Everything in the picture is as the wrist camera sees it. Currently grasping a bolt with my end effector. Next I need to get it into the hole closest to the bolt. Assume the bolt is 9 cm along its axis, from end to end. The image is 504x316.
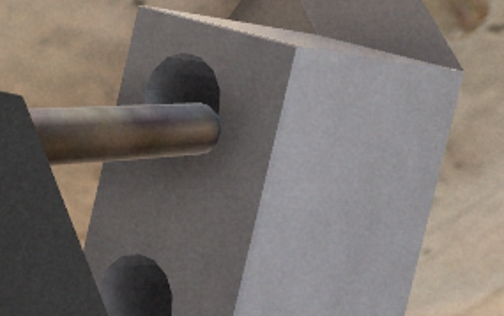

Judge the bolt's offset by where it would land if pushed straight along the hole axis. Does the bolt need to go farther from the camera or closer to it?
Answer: Farther from the camera, by 4.6 mm.
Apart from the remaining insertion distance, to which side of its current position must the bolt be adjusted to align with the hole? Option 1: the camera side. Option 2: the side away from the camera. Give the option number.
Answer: 2
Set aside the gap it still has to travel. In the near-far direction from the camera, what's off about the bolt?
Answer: It's too near the camera.
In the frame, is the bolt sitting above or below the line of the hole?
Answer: Below
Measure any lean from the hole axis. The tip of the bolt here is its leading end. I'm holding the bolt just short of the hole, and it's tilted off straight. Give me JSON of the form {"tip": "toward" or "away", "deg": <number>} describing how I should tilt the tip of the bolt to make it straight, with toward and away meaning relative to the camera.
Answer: {"tip": "away", "deg": 3.2}
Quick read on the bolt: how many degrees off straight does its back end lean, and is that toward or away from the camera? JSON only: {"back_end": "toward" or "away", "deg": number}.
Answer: {"back_end": "away", "deg": 3.2}
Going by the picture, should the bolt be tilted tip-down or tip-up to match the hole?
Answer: tip-down
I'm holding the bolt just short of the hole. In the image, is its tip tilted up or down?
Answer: Up
